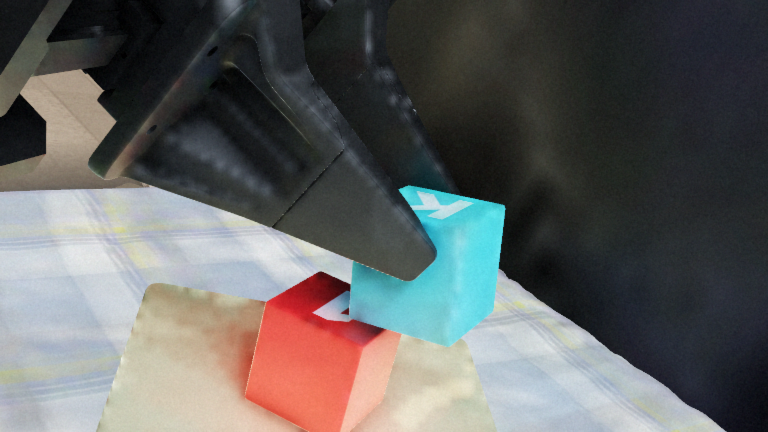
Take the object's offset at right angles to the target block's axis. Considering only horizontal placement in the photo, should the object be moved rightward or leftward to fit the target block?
It should be moved leftward.
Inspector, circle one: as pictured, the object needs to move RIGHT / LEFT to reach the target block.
Left
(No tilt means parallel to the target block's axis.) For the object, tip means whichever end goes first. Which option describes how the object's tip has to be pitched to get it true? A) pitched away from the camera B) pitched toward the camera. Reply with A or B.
A
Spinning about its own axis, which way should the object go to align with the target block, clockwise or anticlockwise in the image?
It should go anticlockwise.
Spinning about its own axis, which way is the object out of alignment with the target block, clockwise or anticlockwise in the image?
It's out clockwise.
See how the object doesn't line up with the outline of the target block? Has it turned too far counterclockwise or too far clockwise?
clockwise
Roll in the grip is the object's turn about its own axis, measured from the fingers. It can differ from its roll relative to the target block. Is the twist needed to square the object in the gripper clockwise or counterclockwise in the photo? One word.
counterclockwise
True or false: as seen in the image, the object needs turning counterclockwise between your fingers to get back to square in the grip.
True
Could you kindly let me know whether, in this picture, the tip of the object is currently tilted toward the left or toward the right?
The tip is tilted toward the right.
